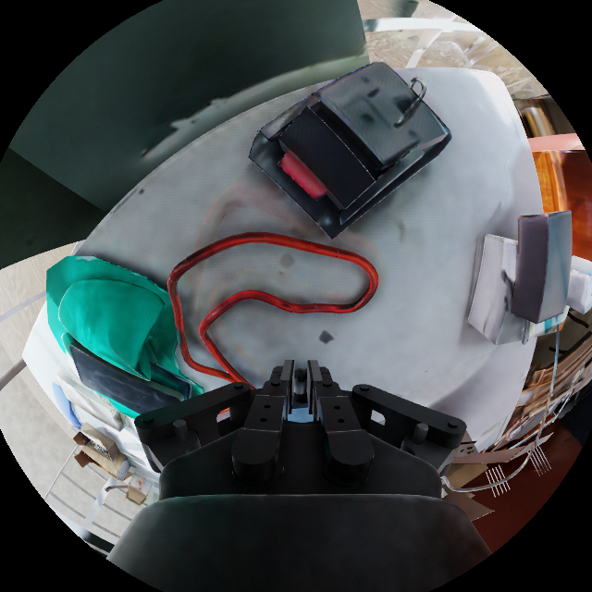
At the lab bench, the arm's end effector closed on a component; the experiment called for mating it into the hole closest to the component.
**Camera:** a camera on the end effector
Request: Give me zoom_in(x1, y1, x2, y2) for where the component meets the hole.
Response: zoom_in(270, 350, 370, 450)
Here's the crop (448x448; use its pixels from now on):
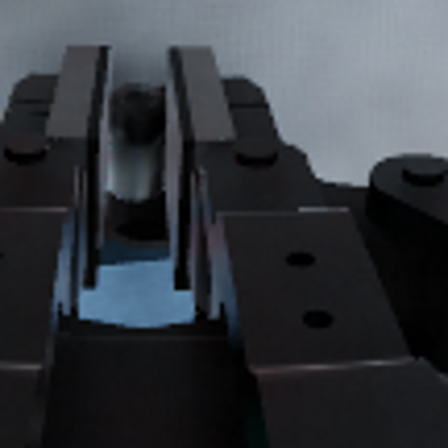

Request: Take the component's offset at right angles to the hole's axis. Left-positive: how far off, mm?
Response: 2.1 mm

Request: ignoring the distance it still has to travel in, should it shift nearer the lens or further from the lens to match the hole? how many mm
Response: nearer the lens, 2.4 mm
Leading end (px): (135, 187)
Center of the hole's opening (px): (147, 209)
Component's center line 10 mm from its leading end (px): (136, 138)
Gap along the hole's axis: 2.6 mm
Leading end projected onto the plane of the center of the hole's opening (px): (134, 198)
